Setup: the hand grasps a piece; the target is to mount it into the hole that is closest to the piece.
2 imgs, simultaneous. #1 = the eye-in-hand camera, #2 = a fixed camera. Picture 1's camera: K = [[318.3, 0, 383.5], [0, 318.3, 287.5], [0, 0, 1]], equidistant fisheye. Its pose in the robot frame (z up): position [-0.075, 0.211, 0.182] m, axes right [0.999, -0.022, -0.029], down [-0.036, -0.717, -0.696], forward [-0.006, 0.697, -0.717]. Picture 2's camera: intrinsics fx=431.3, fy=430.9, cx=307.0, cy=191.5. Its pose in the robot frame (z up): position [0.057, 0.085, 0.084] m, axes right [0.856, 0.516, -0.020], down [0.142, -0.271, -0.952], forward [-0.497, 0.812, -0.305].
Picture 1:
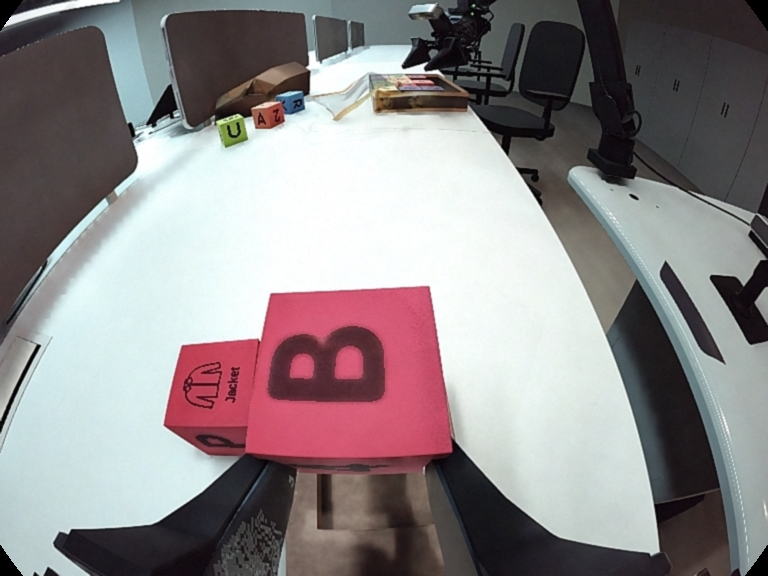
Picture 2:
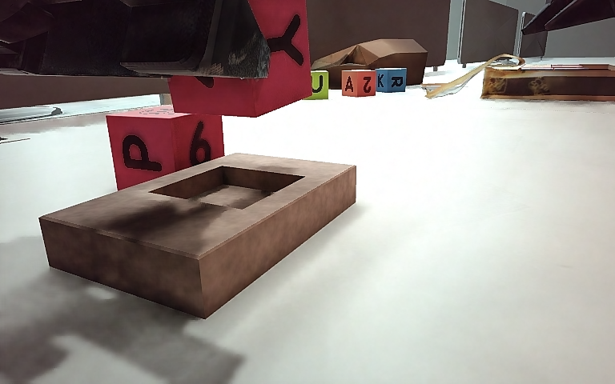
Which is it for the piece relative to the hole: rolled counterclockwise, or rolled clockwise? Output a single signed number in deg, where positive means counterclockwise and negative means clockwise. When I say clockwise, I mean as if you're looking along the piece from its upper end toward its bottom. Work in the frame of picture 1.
-2
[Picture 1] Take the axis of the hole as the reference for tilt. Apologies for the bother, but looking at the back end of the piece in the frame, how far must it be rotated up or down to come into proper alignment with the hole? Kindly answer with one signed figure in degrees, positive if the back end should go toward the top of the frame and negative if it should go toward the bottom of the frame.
+6°
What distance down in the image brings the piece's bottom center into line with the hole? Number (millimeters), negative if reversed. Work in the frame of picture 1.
18
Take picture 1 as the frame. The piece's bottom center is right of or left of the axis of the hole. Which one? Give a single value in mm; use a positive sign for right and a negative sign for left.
-3
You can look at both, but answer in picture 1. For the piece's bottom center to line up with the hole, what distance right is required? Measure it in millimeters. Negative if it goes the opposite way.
3
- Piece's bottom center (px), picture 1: [362, 413]
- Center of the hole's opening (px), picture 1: [373, 474]
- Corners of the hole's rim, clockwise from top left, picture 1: [317, 425], [424, 418], [438, 523], [317, 529]
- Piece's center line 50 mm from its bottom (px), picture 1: [345, 363]
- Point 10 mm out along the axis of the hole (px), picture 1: [372, 470]
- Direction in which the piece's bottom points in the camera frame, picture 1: [0.03, 0.62, 0.79]
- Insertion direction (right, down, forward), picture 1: [0.03, 0.70, 0.72]
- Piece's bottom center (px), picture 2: [245, 104]
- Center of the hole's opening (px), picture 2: [230, 183]
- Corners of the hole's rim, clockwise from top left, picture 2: [147, 192], [221, 165], [306, 176], [242, 209]
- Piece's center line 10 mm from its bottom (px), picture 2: [242, 84]
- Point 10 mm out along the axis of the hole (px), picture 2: [228, 164]
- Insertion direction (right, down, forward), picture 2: [0.02, 0.95, 0.31]
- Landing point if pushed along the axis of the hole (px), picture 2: [250, 174]
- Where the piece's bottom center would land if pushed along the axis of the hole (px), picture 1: [368, 439]
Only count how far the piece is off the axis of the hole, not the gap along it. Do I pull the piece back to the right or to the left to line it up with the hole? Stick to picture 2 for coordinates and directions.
left
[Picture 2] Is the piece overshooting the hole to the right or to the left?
right
